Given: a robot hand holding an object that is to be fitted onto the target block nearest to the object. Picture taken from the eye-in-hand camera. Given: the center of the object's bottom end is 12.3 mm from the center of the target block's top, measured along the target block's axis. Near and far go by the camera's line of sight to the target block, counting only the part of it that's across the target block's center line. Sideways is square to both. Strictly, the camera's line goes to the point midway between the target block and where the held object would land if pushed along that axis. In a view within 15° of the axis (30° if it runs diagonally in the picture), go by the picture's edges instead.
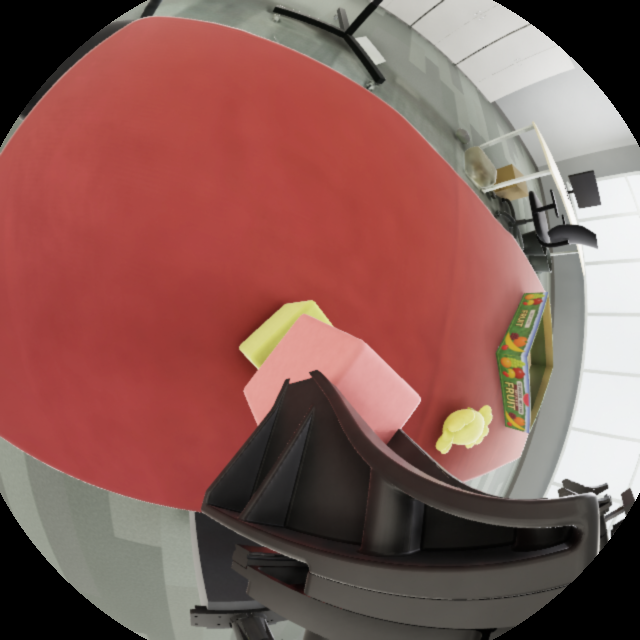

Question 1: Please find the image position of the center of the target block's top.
(310, 359)
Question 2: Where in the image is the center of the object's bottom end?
(306, 375)
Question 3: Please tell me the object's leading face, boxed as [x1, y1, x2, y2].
[241, 311, 360, 426]
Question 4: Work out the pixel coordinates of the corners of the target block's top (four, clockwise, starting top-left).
(251, 357), (314, 299), (359, 359), (308, 415)
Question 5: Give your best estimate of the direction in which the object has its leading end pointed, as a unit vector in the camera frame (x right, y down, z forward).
[-0.45, -0.21, 0.87]
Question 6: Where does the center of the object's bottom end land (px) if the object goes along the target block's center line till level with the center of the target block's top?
(299, 372)
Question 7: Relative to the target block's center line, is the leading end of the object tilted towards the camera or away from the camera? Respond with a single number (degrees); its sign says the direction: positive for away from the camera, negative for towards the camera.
-6
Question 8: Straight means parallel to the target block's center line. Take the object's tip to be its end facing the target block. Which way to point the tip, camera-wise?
Away from the camera.
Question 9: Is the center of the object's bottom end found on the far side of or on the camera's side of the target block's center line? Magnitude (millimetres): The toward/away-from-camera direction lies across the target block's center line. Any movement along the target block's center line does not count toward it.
camera's side, 3.9 mm
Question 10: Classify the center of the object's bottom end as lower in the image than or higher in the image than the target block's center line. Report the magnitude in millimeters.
lower, 11.3 mm
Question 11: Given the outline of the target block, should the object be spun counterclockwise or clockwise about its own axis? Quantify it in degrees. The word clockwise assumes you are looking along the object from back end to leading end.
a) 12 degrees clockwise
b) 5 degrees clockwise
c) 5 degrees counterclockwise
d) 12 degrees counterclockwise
a
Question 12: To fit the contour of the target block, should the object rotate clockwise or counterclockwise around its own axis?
clockwise
